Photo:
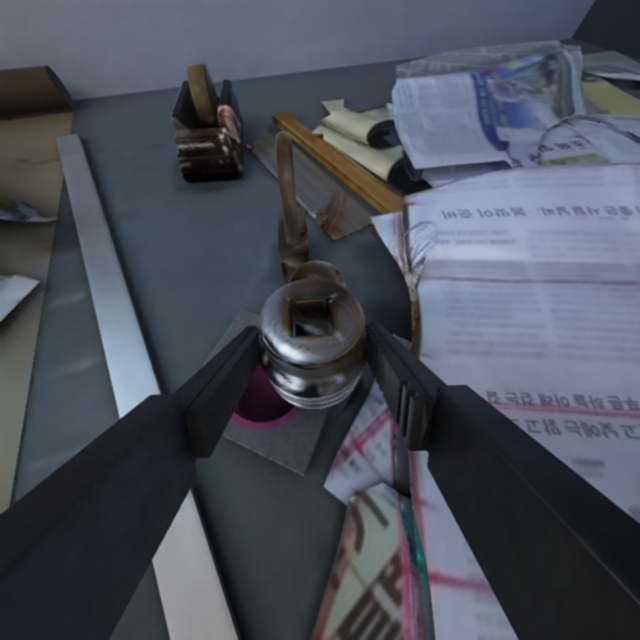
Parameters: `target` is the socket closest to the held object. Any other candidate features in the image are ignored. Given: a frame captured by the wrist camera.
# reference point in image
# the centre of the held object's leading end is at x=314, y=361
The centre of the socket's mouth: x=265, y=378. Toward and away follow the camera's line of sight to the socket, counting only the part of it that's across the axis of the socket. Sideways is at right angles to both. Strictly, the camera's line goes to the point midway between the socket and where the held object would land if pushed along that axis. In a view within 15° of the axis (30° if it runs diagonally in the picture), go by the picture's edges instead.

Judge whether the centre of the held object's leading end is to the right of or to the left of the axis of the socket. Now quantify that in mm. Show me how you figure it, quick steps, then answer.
Leading end at x=314, y=361, socket at x=265, y=378
Gap along the axis ≈ 25.4 mm
Pushed straight in, it lands at x=314, y=375
Its miss has a component of 47.3 px right
Scale that way ≈ 1.83 px/mm
Offset = 47.3 / 1.83 = 25.8 mm
Answer: 25.8 mm right
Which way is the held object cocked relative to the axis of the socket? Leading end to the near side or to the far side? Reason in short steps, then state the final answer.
If it were straight, the held object would be seen about 19° from end-on
It's seen about 22° from end-on
Its rear end leans 22 - 19 = 3° to the far side, so its leading end points to the near side
Answer: near side
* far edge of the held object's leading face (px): x=298, y=324
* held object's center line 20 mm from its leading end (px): x=313, y=341
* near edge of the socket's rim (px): x=277, y=418
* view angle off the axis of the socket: 18°
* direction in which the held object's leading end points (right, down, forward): [0.00, 0.53, 0.85]
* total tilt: 4°
